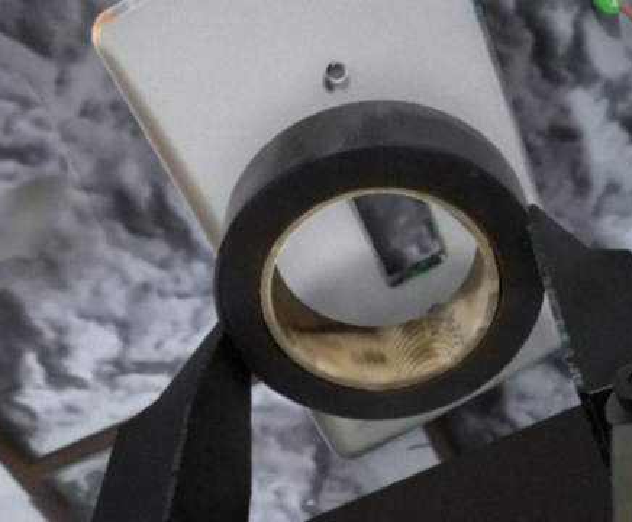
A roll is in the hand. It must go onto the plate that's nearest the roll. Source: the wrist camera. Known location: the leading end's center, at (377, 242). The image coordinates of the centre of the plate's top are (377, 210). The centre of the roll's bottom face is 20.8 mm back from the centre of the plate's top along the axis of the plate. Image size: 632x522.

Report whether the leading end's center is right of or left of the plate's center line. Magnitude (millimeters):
left, 1.9 mm
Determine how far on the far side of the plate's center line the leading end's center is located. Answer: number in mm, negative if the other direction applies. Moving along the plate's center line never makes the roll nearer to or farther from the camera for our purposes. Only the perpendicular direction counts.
-4.7
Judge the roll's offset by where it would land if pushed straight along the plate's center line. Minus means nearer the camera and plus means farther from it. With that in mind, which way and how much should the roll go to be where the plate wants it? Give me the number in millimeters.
+4.7 mm
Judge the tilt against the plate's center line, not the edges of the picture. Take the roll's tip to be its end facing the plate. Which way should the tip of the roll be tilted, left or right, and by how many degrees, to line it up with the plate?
Left, 6.9 degrees
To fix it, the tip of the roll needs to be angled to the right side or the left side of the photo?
It needs to be angled to the left side.
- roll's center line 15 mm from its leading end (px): (379, 286)
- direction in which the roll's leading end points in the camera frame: [-0.05, -0.53, 0.84]
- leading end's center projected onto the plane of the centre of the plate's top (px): (362, 193)
